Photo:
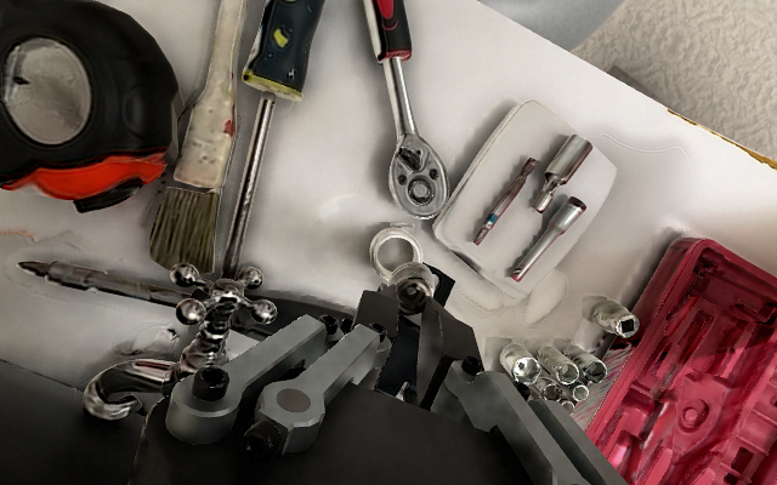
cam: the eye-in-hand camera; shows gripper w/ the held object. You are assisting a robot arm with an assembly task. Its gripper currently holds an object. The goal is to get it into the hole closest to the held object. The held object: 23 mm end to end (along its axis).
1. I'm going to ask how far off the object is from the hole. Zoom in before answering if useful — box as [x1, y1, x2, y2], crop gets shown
[330, 210, 460, 340]
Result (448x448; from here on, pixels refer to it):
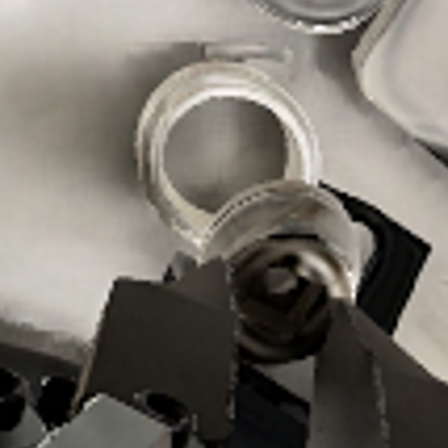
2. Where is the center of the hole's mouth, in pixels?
(231, 167)
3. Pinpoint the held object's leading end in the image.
(275, 248)
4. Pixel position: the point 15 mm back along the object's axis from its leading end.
(281, 274)
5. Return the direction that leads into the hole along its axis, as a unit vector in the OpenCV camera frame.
[-0.08, -0.10, 0.99]
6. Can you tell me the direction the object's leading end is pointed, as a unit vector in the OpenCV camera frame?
[0.00, -0.13, 0.99]
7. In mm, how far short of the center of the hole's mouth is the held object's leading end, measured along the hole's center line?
Can't tell exactly from nearly end-on: probably 14 to 38 mm. A side view would settle it.
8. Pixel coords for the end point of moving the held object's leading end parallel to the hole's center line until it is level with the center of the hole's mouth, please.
(254, 217)
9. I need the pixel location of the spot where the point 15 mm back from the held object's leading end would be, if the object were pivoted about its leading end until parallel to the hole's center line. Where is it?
(291, 271)
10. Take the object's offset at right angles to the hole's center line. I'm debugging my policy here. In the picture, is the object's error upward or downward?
Downward
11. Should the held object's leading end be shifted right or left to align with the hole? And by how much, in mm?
3.4 mm left
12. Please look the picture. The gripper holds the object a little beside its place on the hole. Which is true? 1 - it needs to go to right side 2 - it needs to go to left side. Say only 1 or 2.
2
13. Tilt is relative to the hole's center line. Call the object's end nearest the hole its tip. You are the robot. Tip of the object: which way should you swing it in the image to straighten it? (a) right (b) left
b
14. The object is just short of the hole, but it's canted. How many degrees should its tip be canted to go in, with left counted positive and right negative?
+5°
